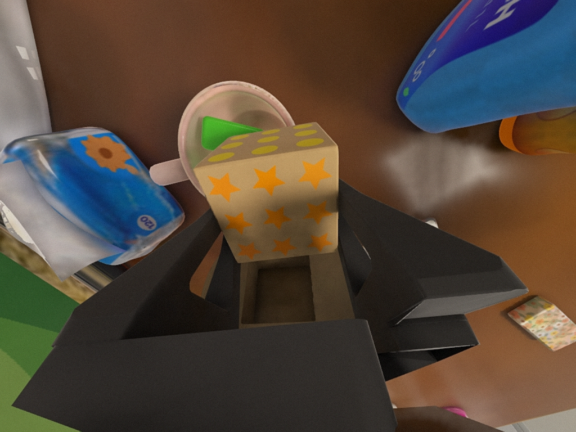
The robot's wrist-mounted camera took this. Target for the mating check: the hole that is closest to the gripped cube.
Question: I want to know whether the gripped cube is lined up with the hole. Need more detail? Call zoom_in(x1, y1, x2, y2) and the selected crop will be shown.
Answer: zoom_in(130, 90, 460, 420)
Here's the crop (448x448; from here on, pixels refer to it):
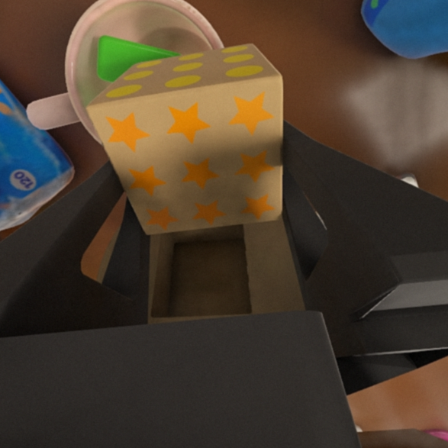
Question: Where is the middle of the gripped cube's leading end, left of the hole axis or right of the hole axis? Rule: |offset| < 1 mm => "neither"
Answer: Right
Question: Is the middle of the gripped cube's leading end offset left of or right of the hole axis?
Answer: Right
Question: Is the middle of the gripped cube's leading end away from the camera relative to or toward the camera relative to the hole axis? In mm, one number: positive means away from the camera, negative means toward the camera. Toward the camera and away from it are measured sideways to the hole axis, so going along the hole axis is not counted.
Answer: 13.7
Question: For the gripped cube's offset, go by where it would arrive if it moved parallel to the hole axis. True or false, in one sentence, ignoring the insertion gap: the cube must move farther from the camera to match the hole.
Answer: False, it must not move farther from the camera.
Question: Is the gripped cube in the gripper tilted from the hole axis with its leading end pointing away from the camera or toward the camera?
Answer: Toward
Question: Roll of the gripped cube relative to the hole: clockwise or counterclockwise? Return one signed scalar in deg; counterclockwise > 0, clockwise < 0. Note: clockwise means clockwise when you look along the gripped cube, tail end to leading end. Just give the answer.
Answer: 2
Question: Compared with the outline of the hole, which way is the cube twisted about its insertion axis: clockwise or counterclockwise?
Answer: It's twisted counterclockwise.
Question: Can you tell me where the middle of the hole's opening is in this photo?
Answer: (201, 263)
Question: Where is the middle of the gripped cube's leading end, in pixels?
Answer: (212, 185)
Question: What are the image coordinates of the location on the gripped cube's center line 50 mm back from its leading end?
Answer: (190, 79)
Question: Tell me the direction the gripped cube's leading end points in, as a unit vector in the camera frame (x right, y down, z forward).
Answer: [0.15, 0.80, 0.57]
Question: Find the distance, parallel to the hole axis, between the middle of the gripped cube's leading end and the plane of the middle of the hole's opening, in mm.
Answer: 54.3 mm
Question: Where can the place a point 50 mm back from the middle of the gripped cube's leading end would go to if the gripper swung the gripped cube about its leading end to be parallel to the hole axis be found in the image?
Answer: (192, 97)
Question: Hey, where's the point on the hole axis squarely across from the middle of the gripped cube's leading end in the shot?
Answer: (180, 224)
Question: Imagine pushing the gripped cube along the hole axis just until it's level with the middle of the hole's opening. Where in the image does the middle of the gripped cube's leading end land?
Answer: (222, 232)
